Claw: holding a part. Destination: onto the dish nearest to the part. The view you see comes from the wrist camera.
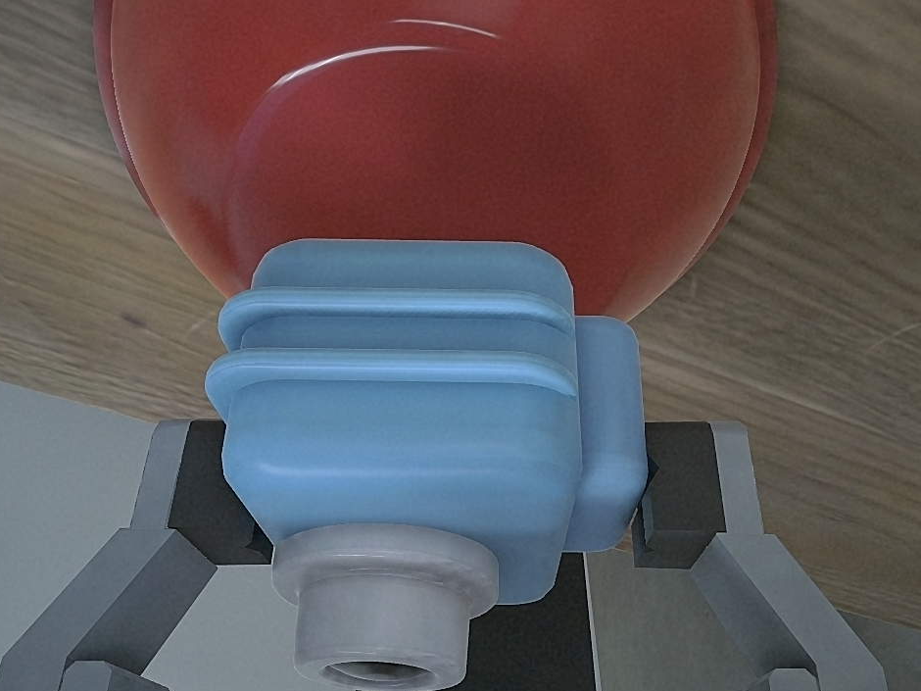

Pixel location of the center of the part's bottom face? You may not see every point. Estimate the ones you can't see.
(426, 347)
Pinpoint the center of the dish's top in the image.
(428, 238)
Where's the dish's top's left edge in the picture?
(215, 217)
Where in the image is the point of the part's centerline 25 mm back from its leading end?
(417, 486)
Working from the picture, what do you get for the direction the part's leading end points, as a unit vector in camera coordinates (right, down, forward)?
[0.01, -0.86, 0.50]
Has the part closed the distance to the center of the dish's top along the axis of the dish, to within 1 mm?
No
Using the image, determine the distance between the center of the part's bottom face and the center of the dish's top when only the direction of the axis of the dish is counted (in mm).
41.9 mm
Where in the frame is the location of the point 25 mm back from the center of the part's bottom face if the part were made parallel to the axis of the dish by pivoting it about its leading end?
(416, 464)
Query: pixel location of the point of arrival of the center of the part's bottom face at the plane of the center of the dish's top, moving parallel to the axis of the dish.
(437, 207)
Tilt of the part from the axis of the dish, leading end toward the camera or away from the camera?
Toward
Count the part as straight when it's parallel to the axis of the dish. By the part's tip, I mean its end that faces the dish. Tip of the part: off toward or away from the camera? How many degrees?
Toward, 15°
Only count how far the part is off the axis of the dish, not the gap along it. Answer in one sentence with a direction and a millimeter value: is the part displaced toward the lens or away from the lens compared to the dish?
It is displaced 8.0 mm toward the lens.
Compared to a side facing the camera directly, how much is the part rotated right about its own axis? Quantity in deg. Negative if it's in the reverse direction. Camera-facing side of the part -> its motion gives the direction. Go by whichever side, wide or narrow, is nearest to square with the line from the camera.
-6
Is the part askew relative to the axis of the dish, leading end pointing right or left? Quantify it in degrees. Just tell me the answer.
Left, 1°
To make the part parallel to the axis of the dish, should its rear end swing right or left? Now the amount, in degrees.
Left, 1°
